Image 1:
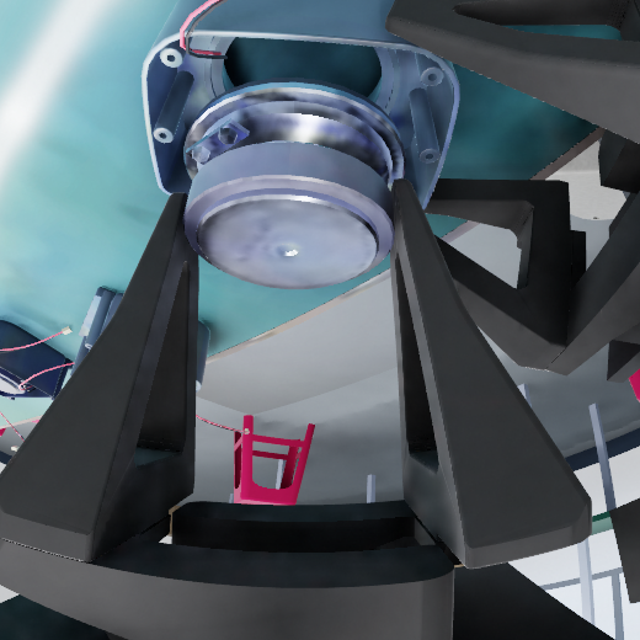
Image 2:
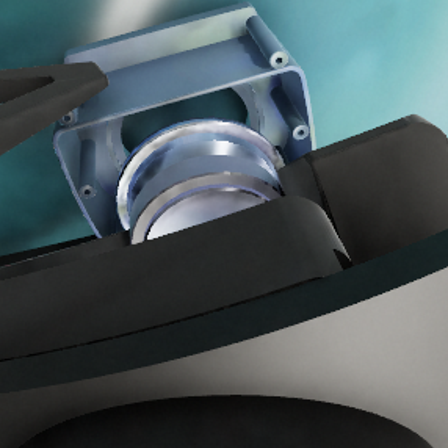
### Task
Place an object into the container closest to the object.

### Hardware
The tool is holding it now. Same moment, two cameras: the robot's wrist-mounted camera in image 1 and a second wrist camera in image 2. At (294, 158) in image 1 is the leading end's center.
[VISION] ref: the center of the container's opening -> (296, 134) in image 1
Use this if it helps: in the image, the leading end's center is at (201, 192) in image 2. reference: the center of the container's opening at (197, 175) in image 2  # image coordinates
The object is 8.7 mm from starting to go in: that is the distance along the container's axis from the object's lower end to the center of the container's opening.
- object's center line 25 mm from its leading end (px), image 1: (287, 246)
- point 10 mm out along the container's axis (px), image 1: (294, 162)
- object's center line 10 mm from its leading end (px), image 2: (206, 211)
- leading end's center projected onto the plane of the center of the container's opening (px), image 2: (197, 175)
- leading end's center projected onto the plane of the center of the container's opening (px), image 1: (297, 134)
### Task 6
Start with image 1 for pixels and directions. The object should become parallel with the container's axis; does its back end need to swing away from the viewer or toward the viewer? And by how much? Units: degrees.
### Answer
toward, 4.5°
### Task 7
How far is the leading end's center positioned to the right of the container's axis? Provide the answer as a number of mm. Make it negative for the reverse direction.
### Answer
0.1
